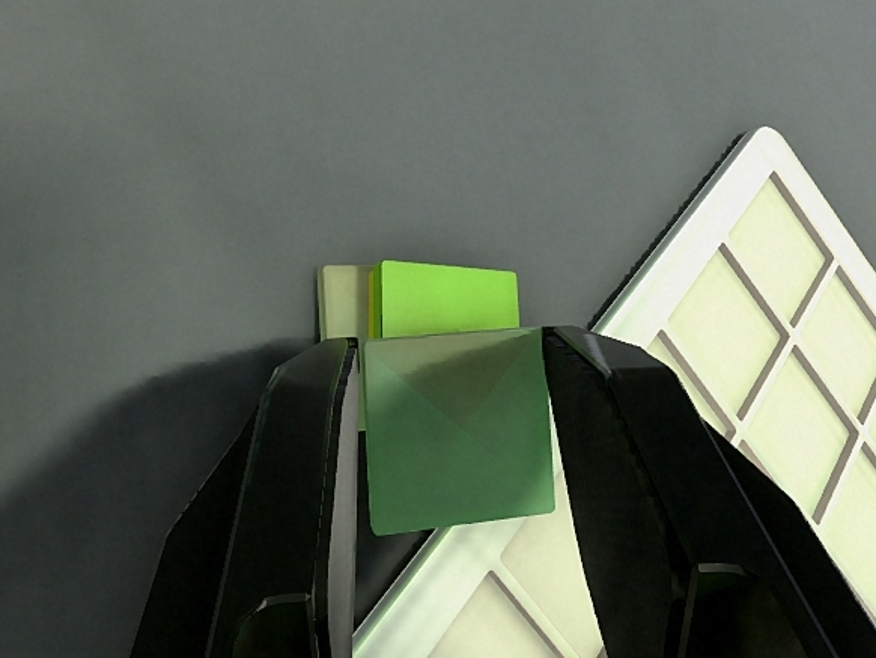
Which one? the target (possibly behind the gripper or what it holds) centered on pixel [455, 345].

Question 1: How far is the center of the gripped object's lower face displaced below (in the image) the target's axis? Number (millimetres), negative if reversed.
+12
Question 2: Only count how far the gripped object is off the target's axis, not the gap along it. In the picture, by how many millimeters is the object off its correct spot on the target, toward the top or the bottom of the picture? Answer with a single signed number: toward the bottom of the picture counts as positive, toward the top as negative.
+12 mm
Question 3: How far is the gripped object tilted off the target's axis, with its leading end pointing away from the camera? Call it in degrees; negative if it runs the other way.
+19
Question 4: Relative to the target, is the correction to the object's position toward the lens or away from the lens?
Away from the lens
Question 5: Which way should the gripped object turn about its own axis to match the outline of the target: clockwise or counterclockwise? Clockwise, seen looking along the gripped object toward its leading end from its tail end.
Clockwise
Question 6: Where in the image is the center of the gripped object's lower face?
[456, 424]
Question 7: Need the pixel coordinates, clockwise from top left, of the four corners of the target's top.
[380, 258], [517, 271], [526, 429], [382, 433]
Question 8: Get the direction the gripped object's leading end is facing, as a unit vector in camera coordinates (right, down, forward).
[-0.20, 0.05, 0.98]
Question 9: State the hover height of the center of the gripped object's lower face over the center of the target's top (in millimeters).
9 mm
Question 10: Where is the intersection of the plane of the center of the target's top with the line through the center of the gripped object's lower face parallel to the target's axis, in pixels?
[426, 424]
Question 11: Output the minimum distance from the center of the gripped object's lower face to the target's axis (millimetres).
14 mm
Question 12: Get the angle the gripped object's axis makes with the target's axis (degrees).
21 degrees
